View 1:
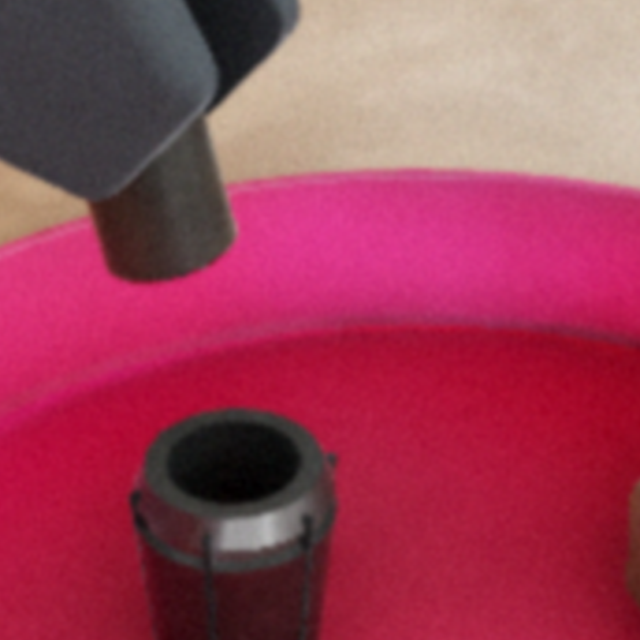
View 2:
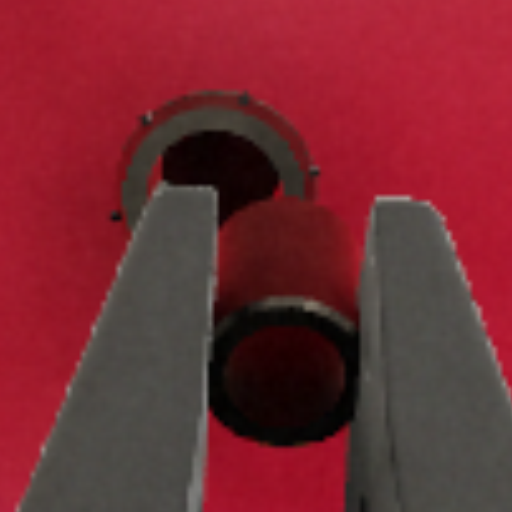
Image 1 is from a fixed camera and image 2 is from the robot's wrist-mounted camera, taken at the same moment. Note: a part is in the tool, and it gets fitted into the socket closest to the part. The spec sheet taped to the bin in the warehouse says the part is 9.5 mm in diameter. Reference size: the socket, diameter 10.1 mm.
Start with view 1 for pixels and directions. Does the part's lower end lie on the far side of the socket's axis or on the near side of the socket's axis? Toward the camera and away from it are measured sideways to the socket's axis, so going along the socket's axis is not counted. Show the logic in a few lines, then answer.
Leading end at x=173, y=253, socket at x=233, y=461
Gap along the axis ≈ 20.9 mm
Pushed straight in, it lands at x=183, y=495
Its miss has a component of 30.8 px to the near side
Scale that way ≈ 8.28 px/mm
Offset = 30.8 / 8.28 = 3.7 mm
Answer: Near side

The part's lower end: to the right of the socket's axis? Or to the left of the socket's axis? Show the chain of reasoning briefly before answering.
Leading end at x=173, y=253, socket at x=233, y=461
Gap along the axis ≈ 20.9 mm
Pushed straight in, it lands at x=183, y=495
Its miss has a component of 51.0 px left
Scale that way ≈ 13.4 px/mm
Offset = 51.0 / 13.4 = 3.8 mm
Answer: Left

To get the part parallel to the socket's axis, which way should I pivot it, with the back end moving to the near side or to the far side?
Near side

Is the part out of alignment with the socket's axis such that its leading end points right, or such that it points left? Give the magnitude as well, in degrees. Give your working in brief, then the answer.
Leading end at x=173, y=253
10 mm back along its center line: x=135, y=124
If it were straight, that would be at x=167, y=127
The difference has a component of 31.8 px left
At about 14.59 px/mm, that's 31.8 / 14.59 = 2.2 mm
Its back end leans asin(2.2 / 10) = 13° that way, so its leading end points right
Answer: 13° right
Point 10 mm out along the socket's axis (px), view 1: x=229, y=350
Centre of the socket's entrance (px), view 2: x=214, y=197
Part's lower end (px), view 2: x=285, y=264
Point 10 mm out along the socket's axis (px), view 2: x=209, y=216
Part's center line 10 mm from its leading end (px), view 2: x=285, y=336
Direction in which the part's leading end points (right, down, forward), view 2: [0.01, -0.26, 0.97]
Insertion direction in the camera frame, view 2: [0.01, -0.01, 1.00]
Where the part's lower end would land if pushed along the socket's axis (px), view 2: x=282, y=216
